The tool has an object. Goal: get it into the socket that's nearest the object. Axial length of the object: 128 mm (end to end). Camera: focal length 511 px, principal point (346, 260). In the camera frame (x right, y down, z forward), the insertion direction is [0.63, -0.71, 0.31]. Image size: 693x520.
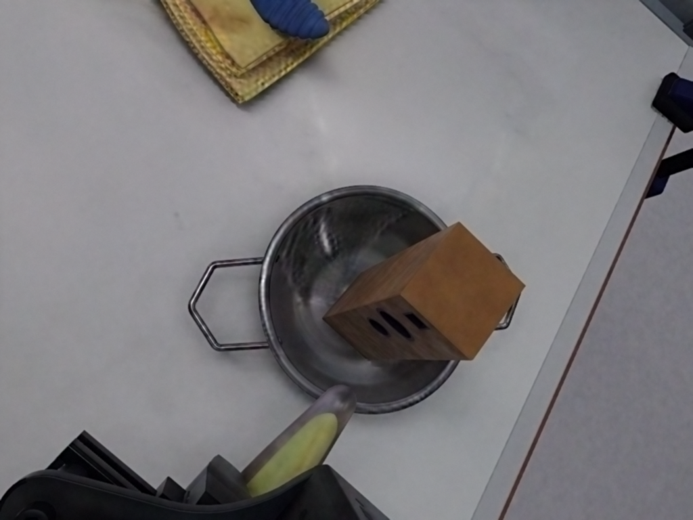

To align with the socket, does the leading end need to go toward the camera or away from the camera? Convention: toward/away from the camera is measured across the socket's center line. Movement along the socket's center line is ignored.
away
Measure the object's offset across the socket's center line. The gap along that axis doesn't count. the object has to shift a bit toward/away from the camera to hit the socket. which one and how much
away, 3 mm
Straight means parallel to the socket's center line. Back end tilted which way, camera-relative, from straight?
Away from the camera.
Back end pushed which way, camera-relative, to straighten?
Toward the camera.
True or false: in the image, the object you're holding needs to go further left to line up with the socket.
True
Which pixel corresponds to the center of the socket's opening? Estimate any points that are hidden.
(395, 324)
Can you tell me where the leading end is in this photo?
(351, 388)
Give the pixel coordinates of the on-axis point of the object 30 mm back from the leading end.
(284, 465)
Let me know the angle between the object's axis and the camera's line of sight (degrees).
86°
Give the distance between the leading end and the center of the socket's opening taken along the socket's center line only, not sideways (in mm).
26 mm
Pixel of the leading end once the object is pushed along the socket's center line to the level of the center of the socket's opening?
(401, 325)
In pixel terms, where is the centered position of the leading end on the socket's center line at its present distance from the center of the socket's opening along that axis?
(346, 385)
